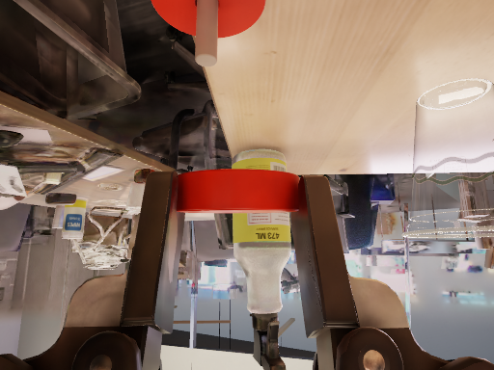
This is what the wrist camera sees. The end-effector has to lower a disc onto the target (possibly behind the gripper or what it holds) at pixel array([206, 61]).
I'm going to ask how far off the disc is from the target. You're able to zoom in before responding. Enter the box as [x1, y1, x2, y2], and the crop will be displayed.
[100, 30, 340, 270]
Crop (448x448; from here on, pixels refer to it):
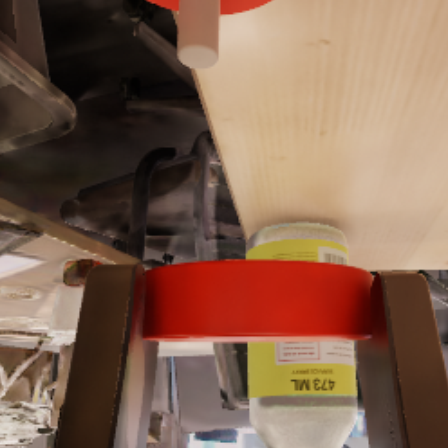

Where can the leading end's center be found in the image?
x=256, y=276

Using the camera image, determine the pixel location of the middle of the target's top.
x=198, y=59

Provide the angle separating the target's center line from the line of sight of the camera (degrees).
57°

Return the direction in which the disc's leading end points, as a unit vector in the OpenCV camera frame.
[0.00, -0.99, 0.10]

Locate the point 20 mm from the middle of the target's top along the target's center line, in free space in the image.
x=195, y=172

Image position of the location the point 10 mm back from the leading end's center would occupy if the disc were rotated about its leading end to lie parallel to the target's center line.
x=256, y=338

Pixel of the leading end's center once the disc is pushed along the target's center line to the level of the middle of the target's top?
x=256, y=74

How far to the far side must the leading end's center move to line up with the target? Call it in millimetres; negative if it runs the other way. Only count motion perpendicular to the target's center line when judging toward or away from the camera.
-4

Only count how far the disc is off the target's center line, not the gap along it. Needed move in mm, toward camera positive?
4 mm

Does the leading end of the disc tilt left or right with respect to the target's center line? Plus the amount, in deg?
0°

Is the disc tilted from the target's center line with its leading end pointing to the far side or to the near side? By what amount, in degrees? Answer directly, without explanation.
near side, 6°

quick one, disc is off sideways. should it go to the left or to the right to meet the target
to the left
